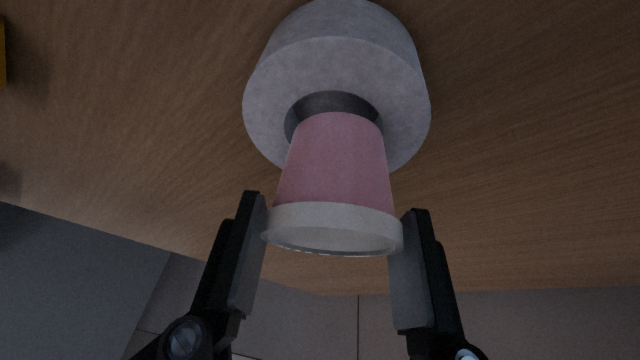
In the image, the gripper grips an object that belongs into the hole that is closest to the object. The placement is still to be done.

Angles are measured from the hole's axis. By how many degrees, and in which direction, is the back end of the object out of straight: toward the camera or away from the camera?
9°, away from the camera
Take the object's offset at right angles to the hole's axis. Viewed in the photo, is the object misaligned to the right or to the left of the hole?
Right
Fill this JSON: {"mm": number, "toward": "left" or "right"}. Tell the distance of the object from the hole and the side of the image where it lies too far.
{"mm": 2.7, "toward": "right"}
